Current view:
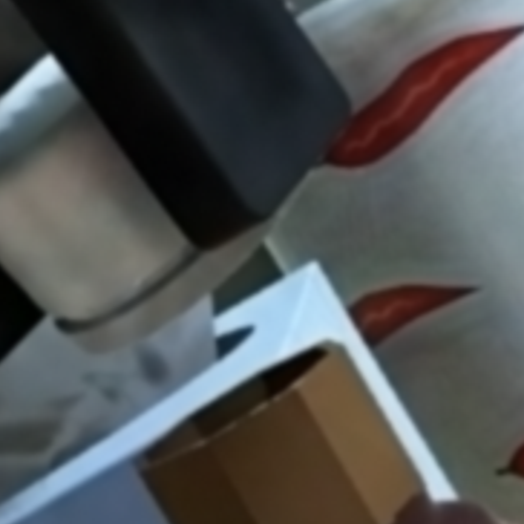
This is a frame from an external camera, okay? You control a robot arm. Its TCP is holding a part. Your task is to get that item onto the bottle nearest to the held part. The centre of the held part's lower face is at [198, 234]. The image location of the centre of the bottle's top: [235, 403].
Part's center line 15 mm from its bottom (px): [86, 120]
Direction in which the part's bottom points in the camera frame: [0.61, 0.70, 0.39]
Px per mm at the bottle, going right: 10.3
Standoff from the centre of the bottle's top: 16.8 mm
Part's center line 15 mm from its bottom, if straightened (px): [114, 94]
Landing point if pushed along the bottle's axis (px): [289, 387]
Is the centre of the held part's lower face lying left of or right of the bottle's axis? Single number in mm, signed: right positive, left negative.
5.1
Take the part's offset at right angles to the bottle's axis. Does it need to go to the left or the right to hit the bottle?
left
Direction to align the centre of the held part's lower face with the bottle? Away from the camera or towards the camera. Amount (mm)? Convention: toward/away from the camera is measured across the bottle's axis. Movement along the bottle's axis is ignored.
Away, 9.3 mm
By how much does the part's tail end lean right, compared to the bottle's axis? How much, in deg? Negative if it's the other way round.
-13.1
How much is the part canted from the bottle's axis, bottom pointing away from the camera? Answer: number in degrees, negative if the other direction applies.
14.9
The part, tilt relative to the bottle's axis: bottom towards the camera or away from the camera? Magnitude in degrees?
Away, 14.9°
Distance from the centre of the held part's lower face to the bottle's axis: 10.6 mm
